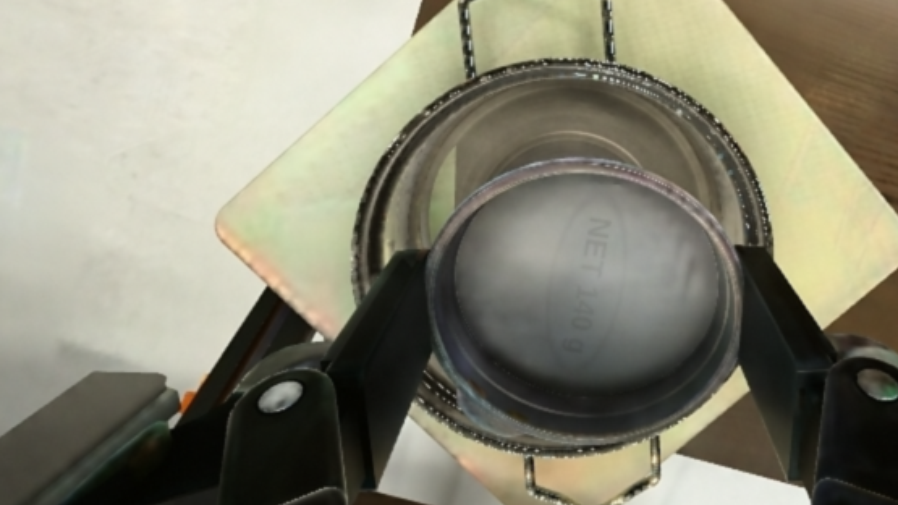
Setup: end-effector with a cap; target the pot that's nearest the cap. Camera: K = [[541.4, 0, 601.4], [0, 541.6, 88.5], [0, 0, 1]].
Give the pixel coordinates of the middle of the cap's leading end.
(585, 287)

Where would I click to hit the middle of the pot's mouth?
(566, 267)

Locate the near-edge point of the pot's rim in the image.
(563, 64)

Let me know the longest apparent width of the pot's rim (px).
408 px

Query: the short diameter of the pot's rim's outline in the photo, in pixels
383 px

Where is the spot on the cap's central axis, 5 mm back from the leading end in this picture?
(584, 301)

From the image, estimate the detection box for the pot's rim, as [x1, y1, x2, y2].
[358, 67, 765, 451]

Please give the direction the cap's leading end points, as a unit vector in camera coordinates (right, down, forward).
[0.04, -0.25, 0.97]

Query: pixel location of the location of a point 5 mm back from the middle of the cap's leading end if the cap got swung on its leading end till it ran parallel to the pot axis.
(586, 299)

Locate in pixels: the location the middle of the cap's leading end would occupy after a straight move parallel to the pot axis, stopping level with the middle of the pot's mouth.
(584, 266)

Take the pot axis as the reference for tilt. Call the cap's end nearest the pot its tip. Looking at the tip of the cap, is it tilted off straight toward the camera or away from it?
Toward

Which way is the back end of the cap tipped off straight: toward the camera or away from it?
The back end is tipped away from the camera.

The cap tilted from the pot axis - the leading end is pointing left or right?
Right

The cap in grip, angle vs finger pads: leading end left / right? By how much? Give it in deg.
Right, 4°

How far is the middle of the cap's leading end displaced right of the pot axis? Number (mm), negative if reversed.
+4.3

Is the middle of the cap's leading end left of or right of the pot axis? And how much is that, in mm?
Right, 4.3 mm

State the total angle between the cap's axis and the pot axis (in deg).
9°
